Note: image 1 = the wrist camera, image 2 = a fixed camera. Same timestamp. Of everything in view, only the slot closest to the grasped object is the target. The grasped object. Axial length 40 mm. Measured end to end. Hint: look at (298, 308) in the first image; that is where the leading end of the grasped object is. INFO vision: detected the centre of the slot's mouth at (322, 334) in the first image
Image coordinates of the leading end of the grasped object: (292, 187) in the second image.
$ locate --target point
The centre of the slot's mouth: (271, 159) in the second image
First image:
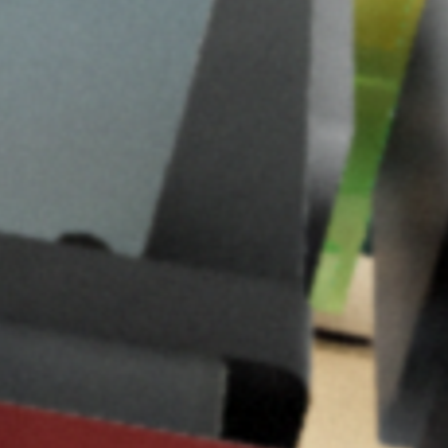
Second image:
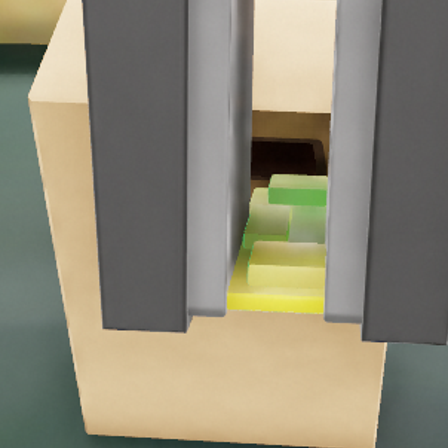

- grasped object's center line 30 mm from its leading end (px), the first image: (367, 45)
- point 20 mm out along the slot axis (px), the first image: (364, 134)
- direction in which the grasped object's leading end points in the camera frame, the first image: [-0.19, 0.84, 0.51]
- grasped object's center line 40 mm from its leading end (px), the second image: (275, 293)
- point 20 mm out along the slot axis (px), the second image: (258, 278)
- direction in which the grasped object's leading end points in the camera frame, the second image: [0.06, -0.34, 0.94]
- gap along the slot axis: 1.5 mm
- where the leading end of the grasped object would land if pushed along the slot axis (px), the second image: (293, 179)
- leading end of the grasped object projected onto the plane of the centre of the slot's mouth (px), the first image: (295, 323)
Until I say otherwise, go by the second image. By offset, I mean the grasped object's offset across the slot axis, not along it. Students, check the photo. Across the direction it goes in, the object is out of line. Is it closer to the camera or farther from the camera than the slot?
Farther
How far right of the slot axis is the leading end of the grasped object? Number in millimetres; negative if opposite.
2.7
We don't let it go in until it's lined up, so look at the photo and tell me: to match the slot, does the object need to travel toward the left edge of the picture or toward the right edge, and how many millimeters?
Toward the left edge, 2.7 mm
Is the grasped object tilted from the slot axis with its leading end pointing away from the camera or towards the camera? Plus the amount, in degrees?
away, 25°
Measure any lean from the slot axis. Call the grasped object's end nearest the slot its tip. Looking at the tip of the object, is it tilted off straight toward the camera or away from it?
Away
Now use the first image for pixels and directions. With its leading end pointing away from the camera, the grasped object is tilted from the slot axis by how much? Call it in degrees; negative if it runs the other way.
25
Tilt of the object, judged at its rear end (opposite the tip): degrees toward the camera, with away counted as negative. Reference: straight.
25°
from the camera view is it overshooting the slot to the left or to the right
to the left
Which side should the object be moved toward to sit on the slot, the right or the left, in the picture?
right
